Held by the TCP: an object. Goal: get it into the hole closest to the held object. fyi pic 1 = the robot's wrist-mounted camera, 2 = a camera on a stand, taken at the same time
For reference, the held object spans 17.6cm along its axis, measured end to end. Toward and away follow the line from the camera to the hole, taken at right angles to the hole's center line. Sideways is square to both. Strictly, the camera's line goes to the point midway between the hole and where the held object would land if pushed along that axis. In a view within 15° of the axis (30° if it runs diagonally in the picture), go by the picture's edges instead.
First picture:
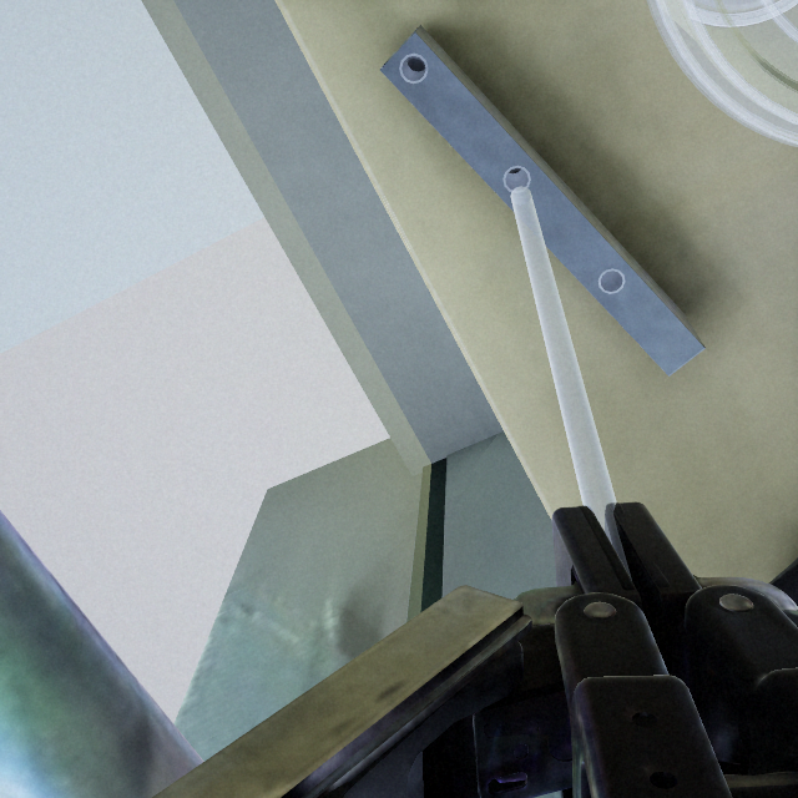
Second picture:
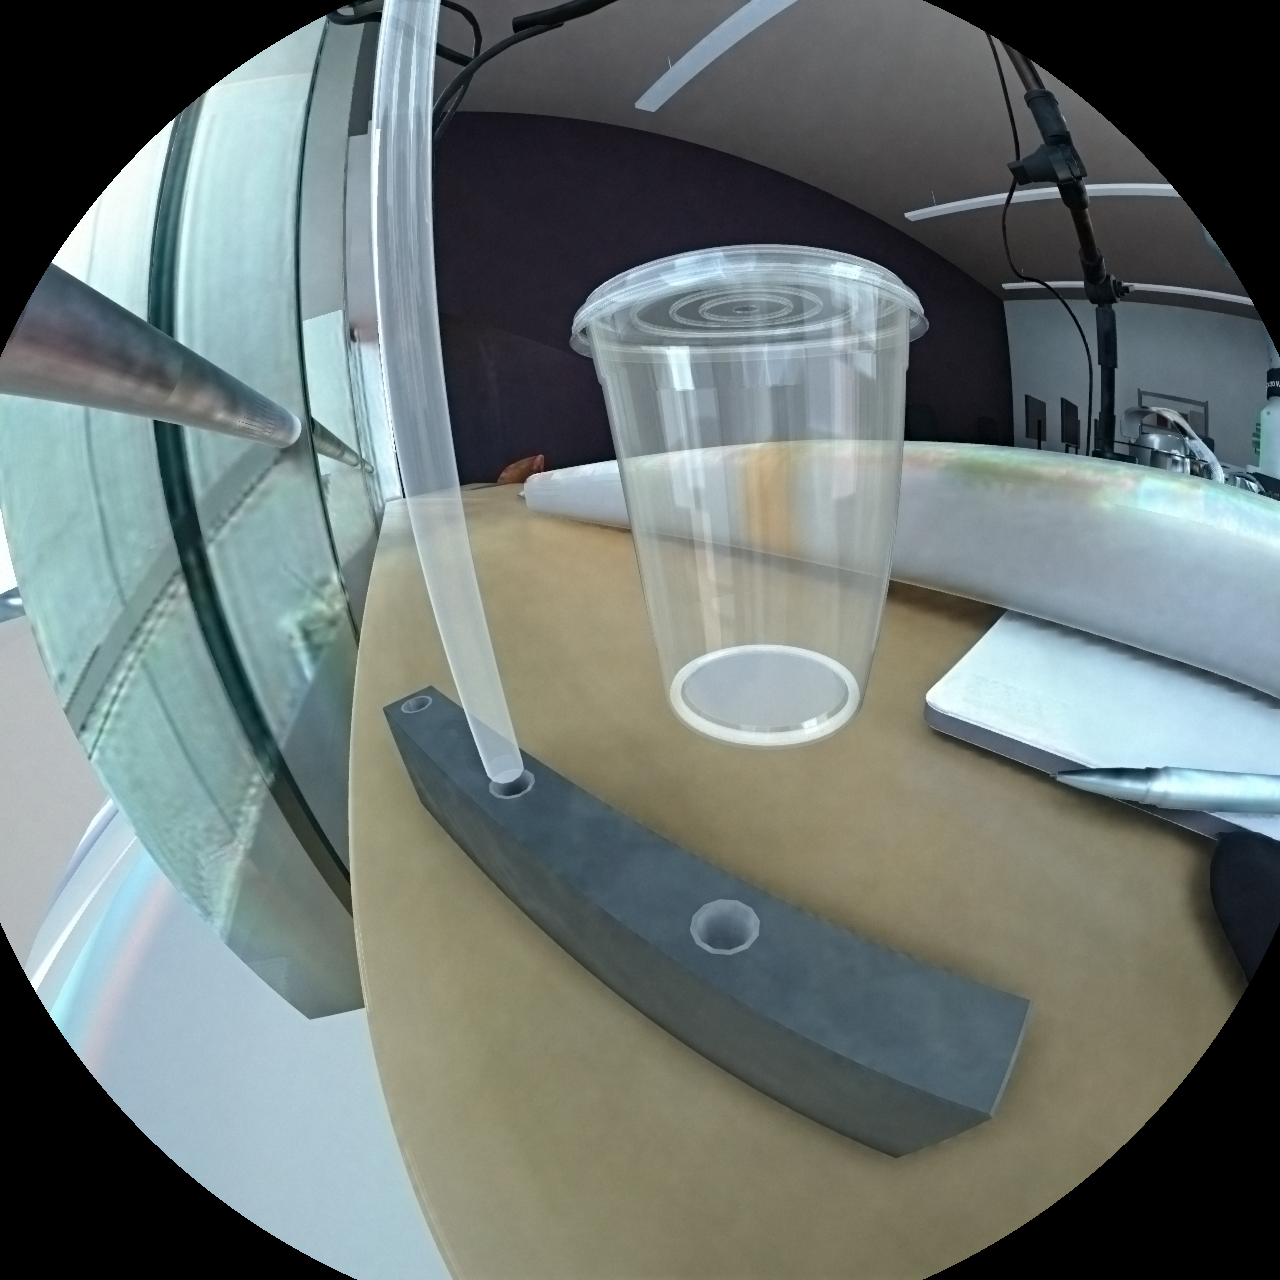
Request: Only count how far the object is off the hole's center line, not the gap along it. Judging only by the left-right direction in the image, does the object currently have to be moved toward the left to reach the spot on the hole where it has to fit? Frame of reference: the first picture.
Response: Yes

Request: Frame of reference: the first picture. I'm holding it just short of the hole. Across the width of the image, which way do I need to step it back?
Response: To the left.

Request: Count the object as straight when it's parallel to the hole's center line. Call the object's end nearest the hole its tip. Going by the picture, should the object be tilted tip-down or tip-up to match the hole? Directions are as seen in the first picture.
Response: tip-down

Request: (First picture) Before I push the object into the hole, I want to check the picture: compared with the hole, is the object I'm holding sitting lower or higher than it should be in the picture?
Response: lower

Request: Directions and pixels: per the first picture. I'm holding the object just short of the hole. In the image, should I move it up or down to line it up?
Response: up

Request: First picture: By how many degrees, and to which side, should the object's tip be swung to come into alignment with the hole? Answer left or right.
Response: 4 degrees, right

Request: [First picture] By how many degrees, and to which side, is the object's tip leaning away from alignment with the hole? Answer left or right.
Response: 4 degrees, left

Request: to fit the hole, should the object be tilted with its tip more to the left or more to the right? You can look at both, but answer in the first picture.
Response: right
